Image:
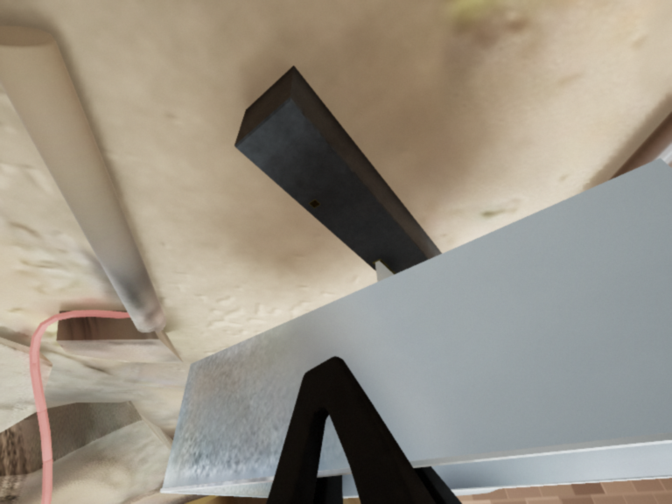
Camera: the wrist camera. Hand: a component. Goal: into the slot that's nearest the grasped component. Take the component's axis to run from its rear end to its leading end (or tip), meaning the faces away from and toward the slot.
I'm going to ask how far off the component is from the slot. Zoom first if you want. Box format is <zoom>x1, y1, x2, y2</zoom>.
<zoom>260, 200, 510, 450</zoom>
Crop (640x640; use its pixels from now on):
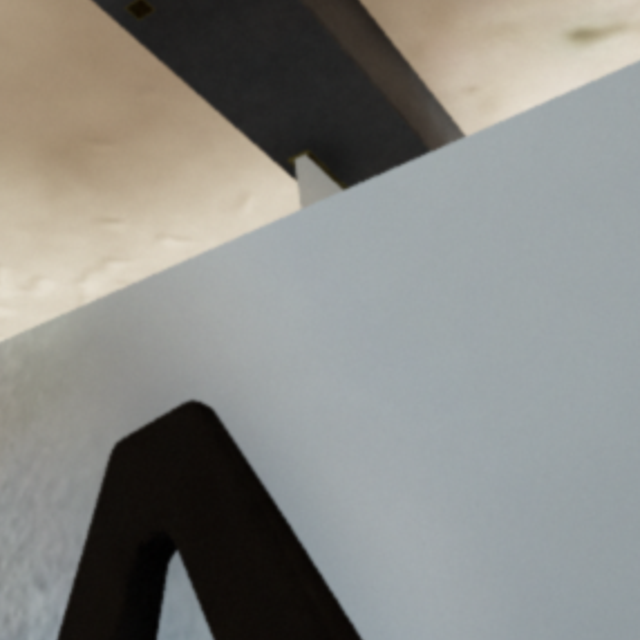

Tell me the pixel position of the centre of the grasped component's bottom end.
(329, 183)

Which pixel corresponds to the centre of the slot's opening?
(331, 186)

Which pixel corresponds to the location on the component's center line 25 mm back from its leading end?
(347, 287)

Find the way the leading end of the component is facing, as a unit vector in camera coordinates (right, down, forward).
[-0.03, -0.76, 0.65]

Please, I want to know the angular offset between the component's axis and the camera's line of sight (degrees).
54

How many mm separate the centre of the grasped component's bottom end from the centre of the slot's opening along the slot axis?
2.3 mm

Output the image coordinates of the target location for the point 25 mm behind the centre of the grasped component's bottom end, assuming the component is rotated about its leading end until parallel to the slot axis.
(349, 286)

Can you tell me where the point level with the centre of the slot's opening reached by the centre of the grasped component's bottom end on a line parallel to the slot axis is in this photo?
(327, 175)

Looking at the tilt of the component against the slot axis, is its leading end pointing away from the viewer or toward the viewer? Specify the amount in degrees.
0 degrees

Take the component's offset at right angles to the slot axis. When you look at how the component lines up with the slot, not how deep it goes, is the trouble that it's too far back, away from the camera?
No

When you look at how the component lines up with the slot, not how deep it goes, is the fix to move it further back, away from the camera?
Yes

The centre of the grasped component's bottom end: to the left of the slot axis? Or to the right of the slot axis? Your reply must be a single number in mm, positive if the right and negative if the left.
-0.4

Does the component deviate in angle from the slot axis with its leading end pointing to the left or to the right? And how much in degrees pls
1 degree right

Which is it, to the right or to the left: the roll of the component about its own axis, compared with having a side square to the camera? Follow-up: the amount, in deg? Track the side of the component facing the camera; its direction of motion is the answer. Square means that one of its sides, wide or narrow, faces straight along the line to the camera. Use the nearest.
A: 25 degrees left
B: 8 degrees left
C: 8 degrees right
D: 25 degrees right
A
